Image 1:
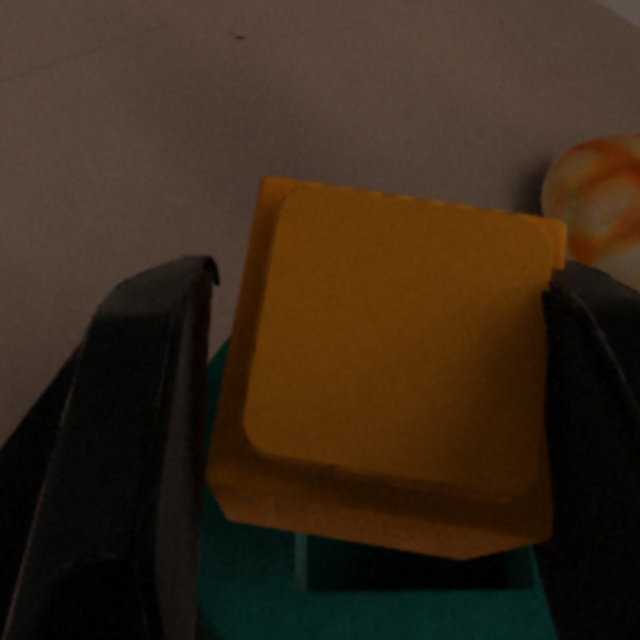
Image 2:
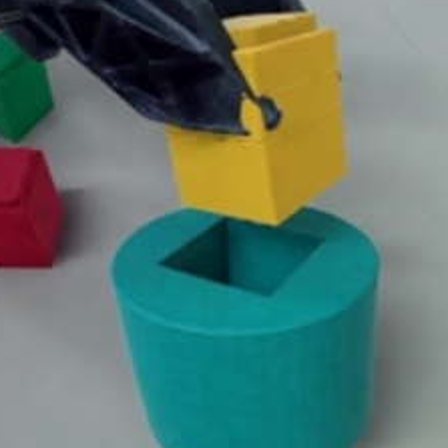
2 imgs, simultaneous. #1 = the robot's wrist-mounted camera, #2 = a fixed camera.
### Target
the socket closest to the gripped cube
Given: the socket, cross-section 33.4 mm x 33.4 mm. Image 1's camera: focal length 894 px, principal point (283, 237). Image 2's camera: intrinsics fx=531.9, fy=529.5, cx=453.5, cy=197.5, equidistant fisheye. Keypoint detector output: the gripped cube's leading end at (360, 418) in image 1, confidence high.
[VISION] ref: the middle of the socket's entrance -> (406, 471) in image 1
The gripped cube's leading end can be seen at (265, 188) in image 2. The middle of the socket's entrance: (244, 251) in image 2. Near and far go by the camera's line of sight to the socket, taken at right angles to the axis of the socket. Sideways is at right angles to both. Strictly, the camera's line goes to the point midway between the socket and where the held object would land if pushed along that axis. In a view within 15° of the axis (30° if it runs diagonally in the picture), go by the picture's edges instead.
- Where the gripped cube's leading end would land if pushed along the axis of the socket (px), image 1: (362, 451)
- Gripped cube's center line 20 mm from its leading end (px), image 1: (376, 385)
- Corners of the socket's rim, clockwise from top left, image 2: (156, 264), (225, 216), (326, 239), (269, 297)
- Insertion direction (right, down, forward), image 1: [0.09, 0.48, 0.87]
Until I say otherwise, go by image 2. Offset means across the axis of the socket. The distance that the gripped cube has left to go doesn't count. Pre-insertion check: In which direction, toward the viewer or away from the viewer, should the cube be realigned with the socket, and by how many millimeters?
Toward the viewer, 3.9 mm
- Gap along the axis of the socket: 15.9 mm
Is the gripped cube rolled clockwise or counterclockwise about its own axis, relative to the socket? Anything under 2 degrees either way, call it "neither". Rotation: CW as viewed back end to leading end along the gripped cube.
Clockwise
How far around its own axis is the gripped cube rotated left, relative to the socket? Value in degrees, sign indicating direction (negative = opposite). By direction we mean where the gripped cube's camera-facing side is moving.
+9
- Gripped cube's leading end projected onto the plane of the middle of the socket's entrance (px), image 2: (266, 244)
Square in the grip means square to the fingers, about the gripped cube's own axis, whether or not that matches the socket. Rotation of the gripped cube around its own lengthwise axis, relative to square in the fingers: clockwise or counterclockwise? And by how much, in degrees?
9 degrees clockwise
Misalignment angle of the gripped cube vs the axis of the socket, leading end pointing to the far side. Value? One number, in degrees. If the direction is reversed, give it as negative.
+1
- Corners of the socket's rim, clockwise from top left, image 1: (294, 368), (507, 363), (534, 590), (294, 591)
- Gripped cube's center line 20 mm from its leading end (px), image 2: (253, 113)
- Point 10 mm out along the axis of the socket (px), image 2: (242, 216)
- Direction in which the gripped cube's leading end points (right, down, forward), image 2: [0.01, 0.90, 0.43]
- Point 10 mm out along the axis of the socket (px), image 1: (408, 453)
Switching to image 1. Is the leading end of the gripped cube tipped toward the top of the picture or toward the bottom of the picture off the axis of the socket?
Up
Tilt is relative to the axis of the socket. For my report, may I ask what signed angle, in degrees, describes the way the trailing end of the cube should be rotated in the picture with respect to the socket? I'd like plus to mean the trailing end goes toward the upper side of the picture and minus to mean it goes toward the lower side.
+7°
